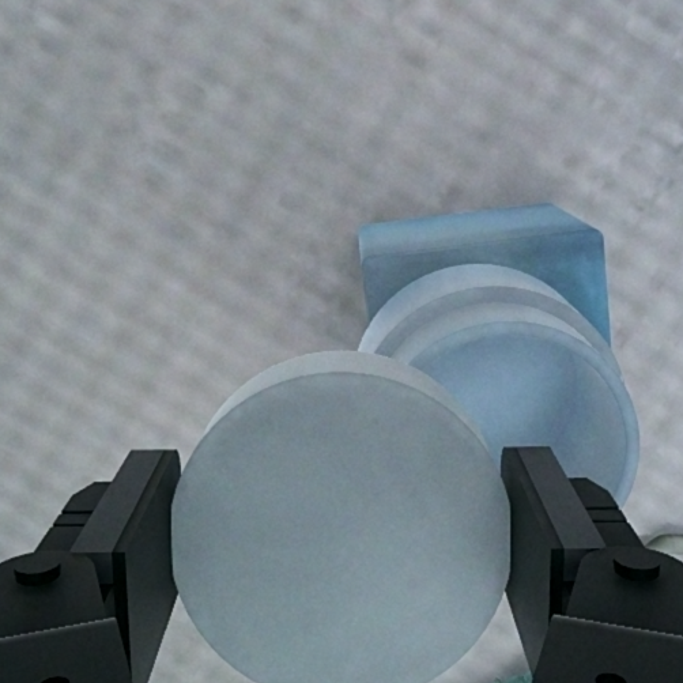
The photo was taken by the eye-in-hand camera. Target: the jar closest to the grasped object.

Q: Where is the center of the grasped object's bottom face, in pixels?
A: [342, 501]

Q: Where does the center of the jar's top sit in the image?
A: [506, 452]

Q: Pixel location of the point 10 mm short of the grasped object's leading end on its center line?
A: [341, 523]

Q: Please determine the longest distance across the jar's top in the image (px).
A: 271 px

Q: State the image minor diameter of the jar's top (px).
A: 251 px

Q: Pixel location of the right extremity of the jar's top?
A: [640, 423]

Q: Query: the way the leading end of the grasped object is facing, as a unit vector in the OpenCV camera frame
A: [0.02, -0.11, 0.99]

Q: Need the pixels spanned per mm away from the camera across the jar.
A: 5.6

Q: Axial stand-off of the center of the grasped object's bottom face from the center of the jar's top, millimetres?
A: 5.5 mm

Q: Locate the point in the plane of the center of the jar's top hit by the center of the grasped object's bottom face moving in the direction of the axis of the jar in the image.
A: [342, 487]

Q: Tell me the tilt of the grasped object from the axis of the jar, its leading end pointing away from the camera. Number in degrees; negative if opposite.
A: 4.4

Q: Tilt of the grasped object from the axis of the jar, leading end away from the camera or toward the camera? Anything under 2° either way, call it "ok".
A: away

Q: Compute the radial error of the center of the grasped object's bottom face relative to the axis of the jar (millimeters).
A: 28.2 mm

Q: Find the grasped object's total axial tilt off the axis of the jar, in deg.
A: 4.4°
